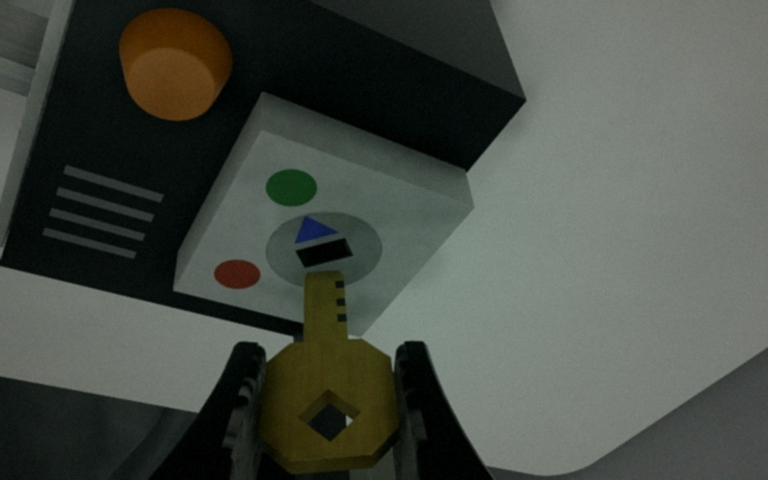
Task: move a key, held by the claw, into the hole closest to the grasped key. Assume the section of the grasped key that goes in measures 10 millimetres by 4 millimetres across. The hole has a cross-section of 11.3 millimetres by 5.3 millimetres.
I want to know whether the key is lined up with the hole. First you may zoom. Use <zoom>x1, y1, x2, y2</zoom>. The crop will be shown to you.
<zoom>150, 200, 390, 440</zoom>
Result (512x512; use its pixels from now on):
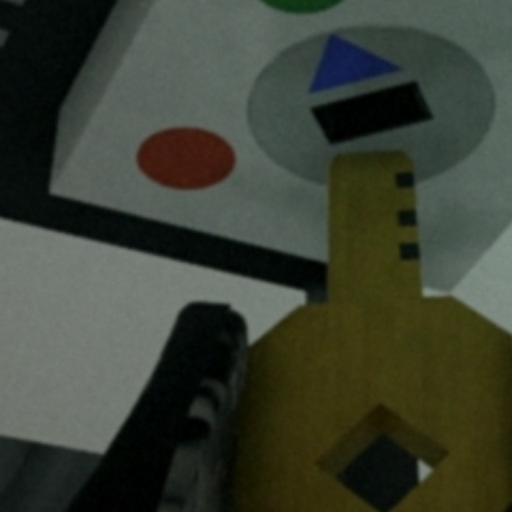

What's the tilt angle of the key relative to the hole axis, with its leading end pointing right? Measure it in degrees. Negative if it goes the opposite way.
0

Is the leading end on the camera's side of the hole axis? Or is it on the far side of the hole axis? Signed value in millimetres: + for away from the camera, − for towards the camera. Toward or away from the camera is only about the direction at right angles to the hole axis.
-1

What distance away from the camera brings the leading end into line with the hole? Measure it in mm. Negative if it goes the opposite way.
+1

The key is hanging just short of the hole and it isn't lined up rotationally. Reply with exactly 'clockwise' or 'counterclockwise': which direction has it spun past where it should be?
clockwise

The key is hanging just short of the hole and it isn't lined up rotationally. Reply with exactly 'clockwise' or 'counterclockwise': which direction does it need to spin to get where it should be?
counterclockwise

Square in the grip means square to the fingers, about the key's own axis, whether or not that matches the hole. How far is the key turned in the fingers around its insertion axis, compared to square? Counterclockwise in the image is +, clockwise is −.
3°

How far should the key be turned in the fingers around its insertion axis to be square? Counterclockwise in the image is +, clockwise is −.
-3°

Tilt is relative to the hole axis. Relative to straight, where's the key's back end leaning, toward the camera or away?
It's leaning toward the camera.

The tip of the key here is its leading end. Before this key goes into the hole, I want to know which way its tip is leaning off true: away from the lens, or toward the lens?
Away from the lens

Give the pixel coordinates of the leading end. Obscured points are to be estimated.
(370, 156)

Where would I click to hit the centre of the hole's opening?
(372, 113)

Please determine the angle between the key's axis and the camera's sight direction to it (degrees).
44

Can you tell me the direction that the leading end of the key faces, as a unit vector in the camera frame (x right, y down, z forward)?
[-0.09, -0.66, 0.75]

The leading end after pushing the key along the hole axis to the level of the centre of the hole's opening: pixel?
(367, 109)

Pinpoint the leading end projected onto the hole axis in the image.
(374, 160)
